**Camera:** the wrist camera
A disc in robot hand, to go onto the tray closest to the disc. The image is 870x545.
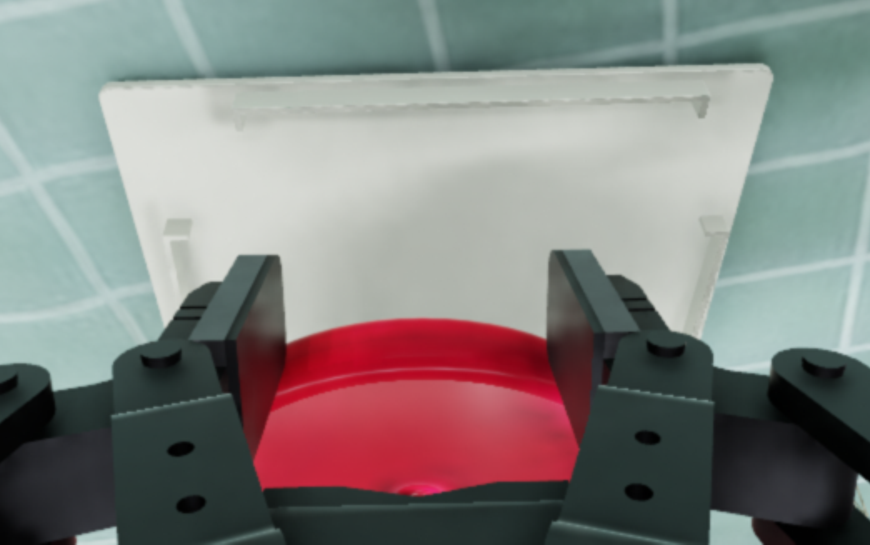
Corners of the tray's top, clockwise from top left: (81, 87), (785, 67), (693, 367), (182, 389)
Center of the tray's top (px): (439, 251)

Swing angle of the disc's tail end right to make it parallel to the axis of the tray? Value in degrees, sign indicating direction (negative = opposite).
1
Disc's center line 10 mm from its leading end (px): (418, 492)
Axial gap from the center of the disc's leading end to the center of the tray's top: 42.4 mm

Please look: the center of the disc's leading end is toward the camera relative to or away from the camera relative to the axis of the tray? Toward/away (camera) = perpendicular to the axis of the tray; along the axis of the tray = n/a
Away

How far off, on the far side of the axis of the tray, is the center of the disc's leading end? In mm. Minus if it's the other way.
20.7
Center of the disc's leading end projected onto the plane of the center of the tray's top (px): (413, 309)

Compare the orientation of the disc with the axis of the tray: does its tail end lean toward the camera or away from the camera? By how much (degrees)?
1° away
